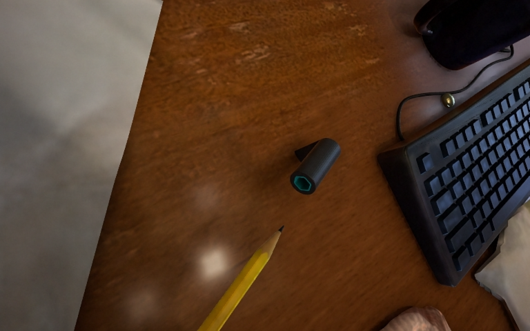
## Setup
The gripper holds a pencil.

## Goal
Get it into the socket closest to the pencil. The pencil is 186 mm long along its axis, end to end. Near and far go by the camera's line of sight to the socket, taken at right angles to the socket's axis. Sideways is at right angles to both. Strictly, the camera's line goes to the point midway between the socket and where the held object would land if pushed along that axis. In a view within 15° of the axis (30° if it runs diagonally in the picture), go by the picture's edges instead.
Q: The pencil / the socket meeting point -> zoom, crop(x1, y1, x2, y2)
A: crop(210, 130, 360, 280)
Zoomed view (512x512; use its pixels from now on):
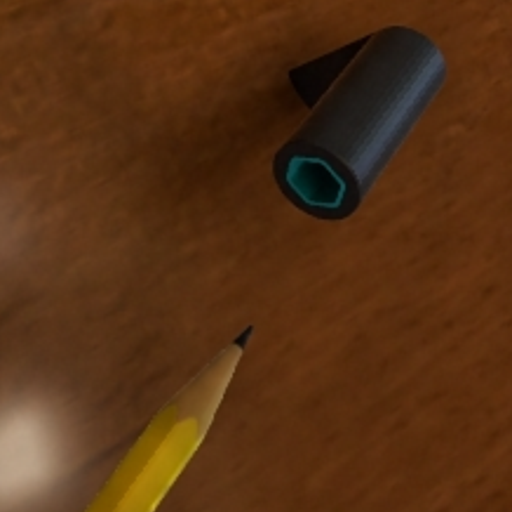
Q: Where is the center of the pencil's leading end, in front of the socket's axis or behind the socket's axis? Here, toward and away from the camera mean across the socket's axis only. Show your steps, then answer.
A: Leading end at x=252, y=325, socket at x=315, y=182
Gap along the axis ≈ 34.4 mm
Pushed straight in, it lands at x=348, y=190
Its miss has a component of 13.1 px toward the viewer
Scale that way ≈ 3.83 px/mm
Offset = 13.1 / 3.83 = 3.4 mm
Answer: in front
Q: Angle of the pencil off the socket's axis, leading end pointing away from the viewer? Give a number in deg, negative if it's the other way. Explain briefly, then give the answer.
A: If it were straight, the pencil would be seen about 57° from end-on
It's seen about 67° from end-on
Its tail end leans 67 - 57 = 10° away from the viewer, so its leading end points toward the viewer
Answer: -10
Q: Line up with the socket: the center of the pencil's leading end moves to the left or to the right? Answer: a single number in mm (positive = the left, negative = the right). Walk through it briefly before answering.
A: Leading end at x=252, y=325, socket at x=315, y=182
Gap along the axis ≈ 34.4 mm
Pushed straight in, it lands at x=348, y=190
Its miss has a component of 32.0 px to the right
Scale that way ≈ 5.74 px/mm
Offset = 32.0 / 5.74 = 5.6 mm
Answer: 5.6
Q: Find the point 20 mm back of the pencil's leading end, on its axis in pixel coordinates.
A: x=176, y=431
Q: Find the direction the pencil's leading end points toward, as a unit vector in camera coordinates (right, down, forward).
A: [0.57, -0.65, 0.50]
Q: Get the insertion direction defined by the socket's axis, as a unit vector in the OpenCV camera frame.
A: [0.53, -0.55, 0.64]
